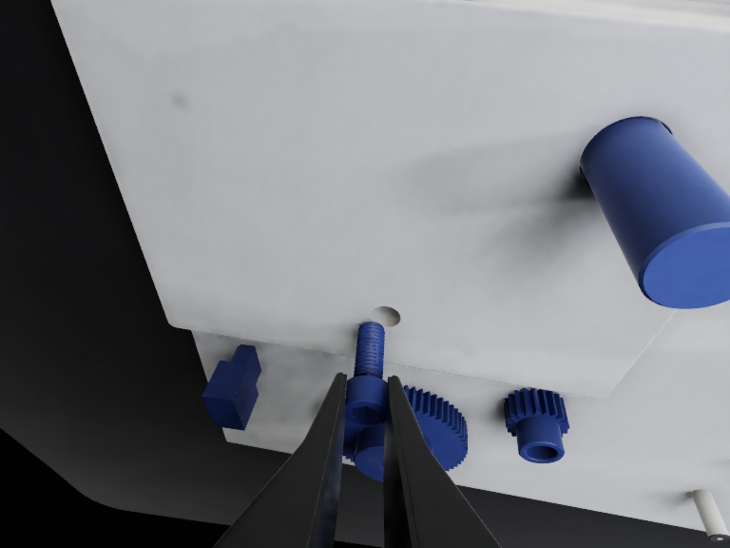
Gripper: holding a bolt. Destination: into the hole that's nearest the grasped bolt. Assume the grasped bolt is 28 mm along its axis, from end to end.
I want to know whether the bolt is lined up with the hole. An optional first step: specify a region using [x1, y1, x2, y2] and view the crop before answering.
[320, 290, 460, 430]
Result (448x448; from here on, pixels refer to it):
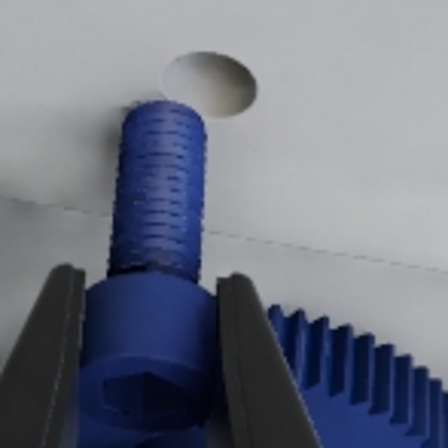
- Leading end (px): (164, 127)
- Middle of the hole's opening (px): (208, 87)
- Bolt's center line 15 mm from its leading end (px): (154, 260)
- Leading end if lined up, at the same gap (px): (207, 95)
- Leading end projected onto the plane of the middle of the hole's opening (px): (166, 119)
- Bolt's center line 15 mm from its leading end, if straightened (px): (140, 254)

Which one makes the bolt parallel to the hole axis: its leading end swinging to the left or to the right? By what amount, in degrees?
5° right

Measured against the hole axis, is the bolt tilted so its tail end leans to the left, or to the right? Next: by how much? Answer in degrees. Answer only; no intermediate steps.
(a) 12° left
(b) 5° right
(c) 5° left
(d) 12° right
b

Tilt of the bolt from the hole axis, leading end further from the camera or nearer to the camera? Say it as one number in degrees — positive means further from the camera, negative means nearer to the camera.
-2

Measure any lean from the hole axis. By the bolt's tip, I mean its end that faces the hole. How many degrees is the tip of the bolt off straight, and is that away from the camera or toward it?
2°, toward the camera

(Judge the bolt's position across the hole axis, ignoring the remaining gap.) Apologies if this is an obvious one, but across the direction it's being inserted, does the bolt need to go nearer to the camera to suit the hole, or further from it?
nearer

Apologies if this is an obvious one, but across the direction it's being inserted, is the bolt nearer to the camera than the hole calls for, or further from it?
further

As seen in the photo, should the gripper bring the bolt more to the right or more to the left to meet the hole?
It should bring it more to the right.
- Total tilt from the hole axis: 6°
